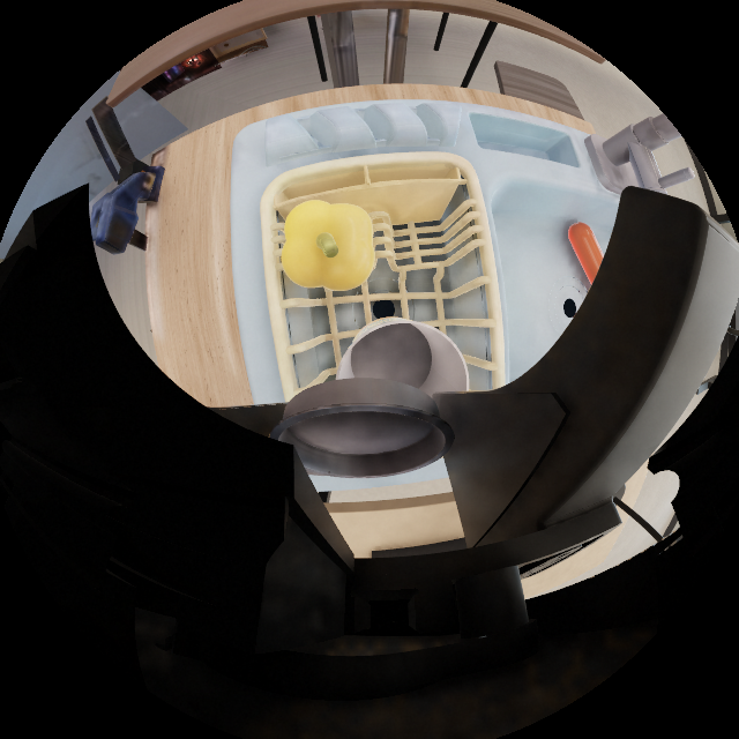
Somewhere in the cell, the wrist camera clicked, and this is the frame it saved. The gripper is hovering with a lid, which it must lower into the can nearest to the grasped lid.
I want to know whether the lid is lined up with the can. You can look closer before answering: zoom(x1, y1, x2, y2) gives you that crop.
zoom(180, 190, 550, 560)
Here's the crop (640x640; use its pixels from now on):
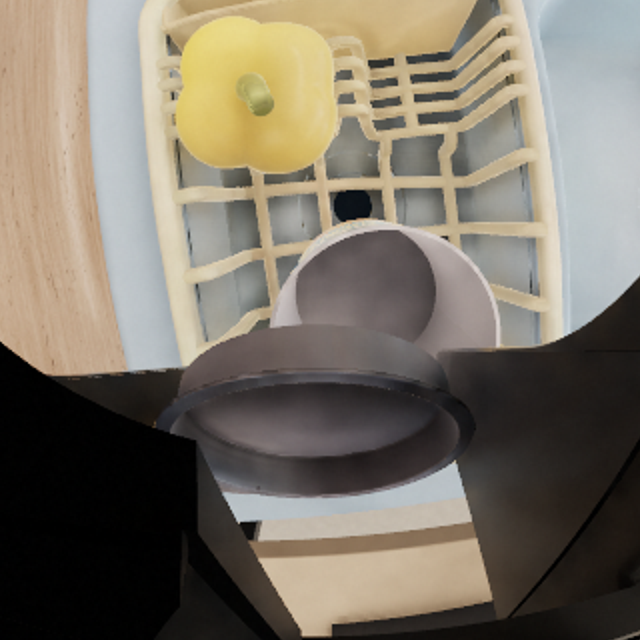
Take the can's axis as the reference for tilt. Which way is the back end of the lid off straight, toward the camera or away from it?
Away from the camera, by 39°.
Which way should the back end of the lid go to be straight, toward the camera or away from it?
Toward the camera, by 39°.
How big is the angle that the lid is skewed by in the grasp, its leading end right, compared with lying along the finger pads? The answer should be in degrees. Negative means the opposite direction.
0
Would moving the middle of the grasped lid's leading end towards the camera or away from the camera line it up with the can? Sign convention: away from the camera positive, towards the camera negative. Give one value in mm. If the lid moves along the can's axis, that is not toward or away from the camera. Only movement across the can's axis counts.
-4.5
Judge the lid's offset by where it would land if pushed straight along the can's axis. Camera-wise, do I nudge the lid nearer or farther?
nearer
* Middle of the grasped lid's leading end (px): (314, 405)
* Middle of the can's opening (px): (387, 345)
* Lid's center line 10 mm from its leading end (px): (314, 447)
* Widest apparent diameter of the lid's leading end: 269 px
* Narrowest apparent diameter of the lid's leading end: 131 px
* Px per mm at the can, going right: 3.8
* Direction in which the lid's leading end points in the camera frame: [-0.03, -0.77, 0.63]
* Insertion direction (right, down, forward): [0.00, -0.21, 0.98]
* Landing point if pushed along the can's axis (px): (316, 373)
